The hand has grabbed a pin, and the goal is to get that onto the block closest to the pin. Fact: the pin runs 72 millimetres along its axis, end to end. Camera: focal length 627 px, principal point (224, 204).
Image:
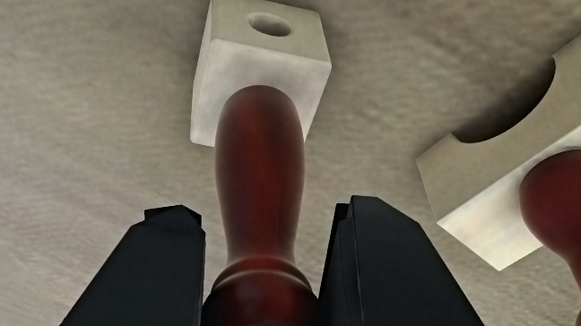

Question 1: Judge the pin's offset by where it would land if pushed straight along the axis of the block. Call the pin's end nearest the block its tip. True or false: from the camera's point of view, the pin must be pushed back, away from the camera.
True
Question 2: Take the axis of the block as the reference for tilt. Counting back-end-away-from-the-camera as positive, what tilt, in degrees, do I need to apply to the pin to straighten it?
4.3 degrees
